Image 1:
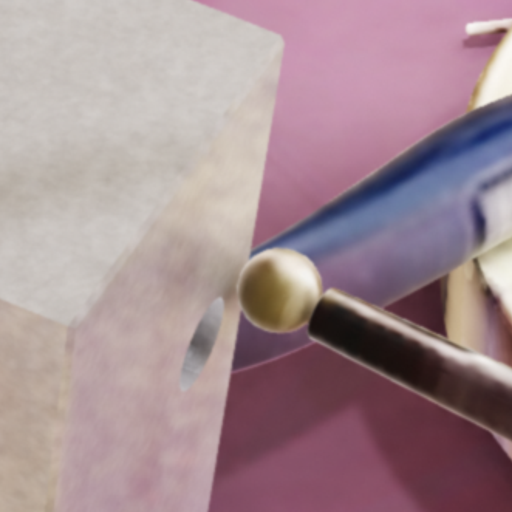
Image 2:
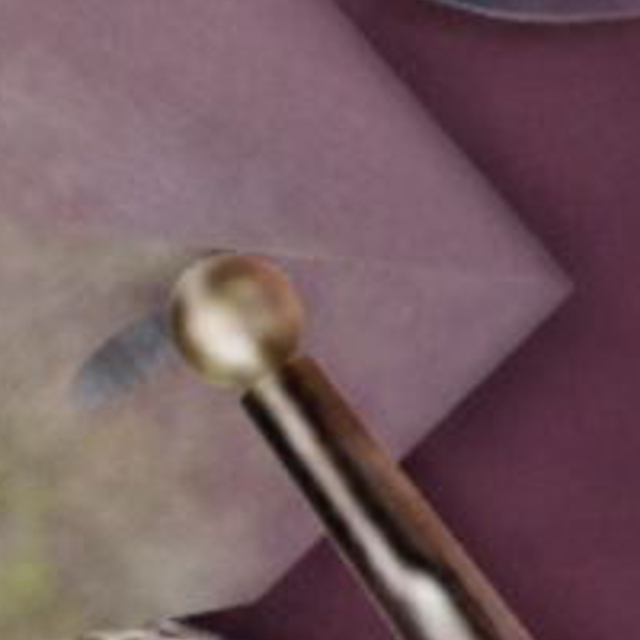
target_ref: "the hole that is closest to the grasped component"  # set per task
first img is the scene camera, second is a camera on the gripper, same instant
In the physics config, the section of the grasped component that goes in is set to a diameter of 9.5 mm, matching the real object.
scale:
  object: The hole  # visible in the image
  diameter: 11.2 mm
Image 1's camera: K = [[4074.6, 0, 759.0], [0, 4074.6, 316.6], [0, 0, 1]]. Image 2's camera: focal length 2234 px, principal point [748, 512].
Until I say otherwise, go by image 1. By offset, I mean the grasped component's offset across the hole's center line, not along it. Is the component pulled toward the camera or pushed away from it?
pushed

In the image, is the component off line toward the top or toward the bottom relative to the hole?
Toward the top

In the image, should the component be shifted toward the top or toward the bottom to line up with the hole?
Toward the bottom

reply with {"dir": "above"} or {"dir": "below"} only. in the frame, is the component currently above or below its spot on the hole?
{"dir": "above"}

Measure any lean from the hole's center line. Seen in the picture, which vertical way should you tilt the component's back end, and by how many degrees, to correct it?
Up, 3°
